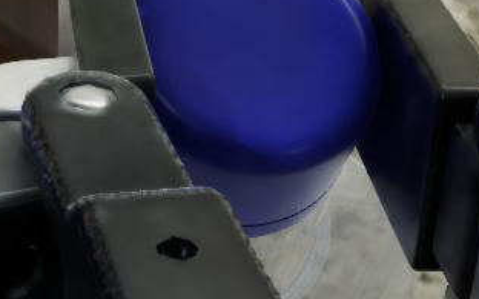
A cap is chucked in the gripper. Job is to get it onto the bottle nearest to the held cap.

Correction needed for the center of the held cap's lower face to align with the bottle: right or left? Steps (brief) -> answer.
Leading end at (223, 128), bottle at (234, 168)
Gap along the axis ≈ 8.3 mm
Pushed straight on, it lands at (219, 152)
Its miss has a component of 17.7 px left
Scale that way ≈ 7.77 px/mm
Offset = 17.7 / 7.77 = 2.3 mm
So: right

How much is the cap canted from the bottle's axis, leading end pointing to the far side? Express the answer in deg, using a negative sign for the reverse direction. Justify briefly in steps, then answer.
If it were straight, the cap would be seen about 23° from end-on
It's seen about 28° from end-on
Its top leans 28 - 23 = 5° to the far side, so its leading end points to the near side
So: -5

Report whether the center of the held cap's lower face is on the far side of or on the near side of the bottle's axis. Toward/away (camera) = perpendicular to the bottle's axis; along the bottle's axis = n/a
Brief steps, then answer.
Leading end at (223, 128), bottle at (234, 168)
Gap along the axis ≈ 8.3 mm
Pushed straight on, it lands at (219, 152)
Its miss has a component of 12.2 px to the far side
Scale that way ≈ 7.11 px/mm
Offset = 12.2 / 7.11 = 1.7 mm
So: far side

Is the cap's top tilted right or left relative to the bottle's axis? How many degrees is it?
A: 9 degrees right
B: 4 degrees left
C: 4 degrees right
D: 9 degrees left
C
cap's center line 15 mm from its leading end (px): (244, 70)
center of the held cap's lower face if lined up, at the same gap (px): (239, 144)
